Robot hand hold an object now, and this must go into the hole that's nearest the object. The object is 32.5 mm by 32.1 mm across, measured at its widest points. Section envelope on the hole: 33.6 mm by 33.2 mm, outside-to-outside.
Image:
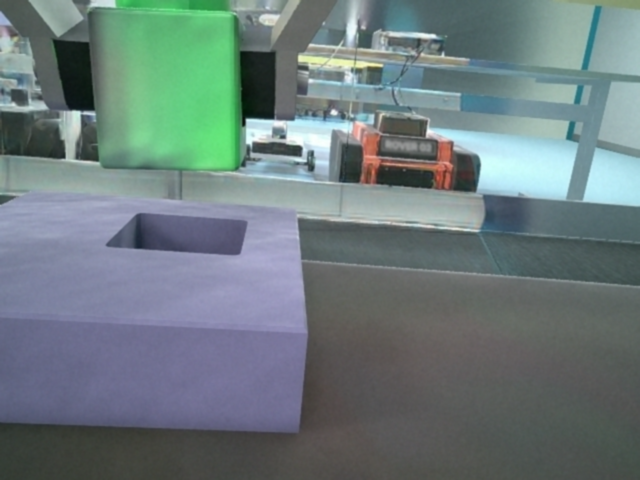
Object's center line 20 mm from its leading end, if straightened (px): (182, 81)
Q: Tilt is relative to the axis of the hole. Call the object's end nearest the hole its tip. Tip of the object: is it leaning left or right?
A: Right.
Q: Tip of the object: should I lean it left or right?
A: Left.
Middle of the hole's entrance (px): (184, 232)
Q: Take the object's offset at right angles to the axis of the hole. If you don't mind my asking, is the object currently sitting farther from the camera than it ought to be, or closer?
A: closer
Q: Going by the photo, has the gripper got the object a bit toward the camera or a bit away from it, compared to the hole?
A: A bit toward the camera, 3.4 mm.
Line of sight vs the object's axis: 82°
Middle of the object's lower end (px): (181, 161)
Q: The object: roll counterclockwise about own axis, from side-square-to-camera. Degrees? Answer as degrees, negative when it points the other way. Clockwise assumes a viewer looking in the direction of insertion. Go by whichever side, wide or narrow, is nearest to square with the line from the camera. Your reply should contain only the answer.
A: -10
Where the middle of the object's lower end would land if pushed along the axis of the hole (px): (180, 235)
